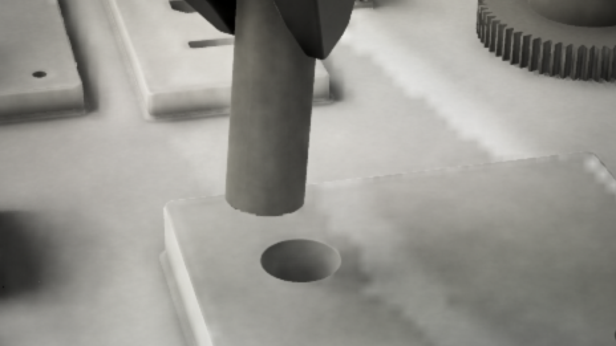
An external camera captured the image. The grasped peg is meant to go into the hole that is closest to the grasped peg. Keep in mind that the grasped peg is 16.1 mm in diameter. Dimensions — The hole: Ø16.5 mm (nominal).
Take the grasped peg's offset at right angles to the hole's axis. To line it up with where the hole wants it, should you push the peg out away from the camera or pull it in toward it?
Push out
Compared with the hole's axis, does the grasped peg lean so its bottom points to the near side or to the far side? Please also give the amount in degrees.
near side, 7 degrees
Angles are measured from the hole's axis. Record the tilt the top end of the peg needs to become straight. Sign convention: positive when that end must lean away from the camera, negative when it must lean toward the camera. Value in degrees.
-7°
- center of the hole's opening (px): (300, 259)
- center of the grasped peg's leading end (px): (264, 200)
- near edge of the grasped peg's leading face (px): (264, 217)
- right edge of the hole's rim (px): (340, 259)
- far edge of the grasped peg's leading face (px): (264, 184)
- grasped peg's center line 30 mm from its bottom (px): (274, 61)
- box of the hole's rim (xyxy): [260, 238, 340, 281]
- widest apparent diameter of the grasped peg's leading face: 79 px
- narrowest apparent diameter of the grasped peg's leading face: 32 px
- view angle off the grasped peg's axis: 66 degrees
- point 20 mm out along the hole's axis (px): (301, 178)
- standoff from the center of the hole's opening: 19.2 mm
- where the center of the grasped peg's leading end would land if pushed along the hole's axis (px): (264, 279)
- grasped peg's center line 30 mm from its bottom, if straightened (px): (264, 67)
